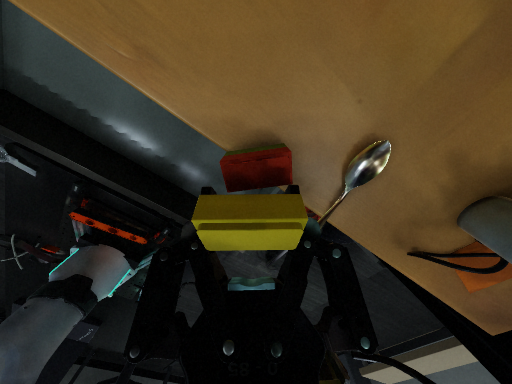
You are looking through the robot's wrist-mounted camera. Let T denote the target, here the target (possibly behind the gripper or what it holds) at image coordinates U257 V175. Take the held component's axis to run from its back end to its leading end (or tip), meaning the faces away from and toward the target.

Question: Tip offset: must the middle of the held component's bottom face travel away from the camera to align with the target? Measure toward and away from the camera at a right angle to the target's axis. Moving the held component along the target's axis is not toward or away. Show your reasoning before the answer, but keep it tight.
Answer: Leading end at (251, 209), target at (257, 175)
Gap along the axis ≈ 37.6 mm
Pushed straight on, it lands at (252, 186)
Its miss has a component of 11.0 px away from the camera
Scale that way ≈ 1.02 px/mm
Offset = 11.0 / 1.02 = 10.8 mm
Answer: No
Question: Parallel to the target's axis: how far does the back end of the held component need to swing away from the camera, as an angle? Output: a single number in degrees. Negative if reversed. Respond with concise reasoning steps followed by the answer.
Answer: Leading end at (251, 209)
20 mm back along its center line: (250, 235)
If it were straight, that would be at (250, 228)
The difference has a component of 8.4 px away from the camera
At about 1.28 px/mm, that's 8.4 / 1.28 = 6.6 mm
Its back end leans asin(6.6 / 20) = 19° that way, so its leading end points towards the camera
Answer: -19
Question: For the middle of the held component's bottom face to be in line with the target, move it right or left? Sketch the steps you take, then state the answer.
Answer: Leading end at (251, 209), target at (257, 175)
Gap along the axis ≈ 37.6 mm
Pushed straight on, it lands at (252, 186)
Its miss has a component of 4.9 px left
Scale that way ≈ 1.1 px/mm
Offset = 4.9 / 1.1 = 4.5 mm
Answer: Right
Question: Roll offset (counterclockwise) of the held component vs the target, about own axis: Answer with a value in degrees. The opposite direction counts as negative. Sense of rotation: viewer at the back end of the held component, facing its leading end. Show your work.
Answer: Across its leading end, its midline runs from (205, 209) to (296, 208)
Matched to the target, that would run from (207, 213) to (297, 204)
So it's rolled about 8° clockwise
Answer: -8
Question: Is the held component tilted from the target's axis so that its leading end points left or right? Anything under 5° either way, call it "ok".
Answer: ok
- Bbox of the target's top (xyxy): [221, 155, 291, 192]
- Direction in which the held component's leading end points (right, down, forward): [-0.01, -0.73, 0.69]
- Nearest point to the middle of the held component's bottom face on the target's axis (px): (257, 195)
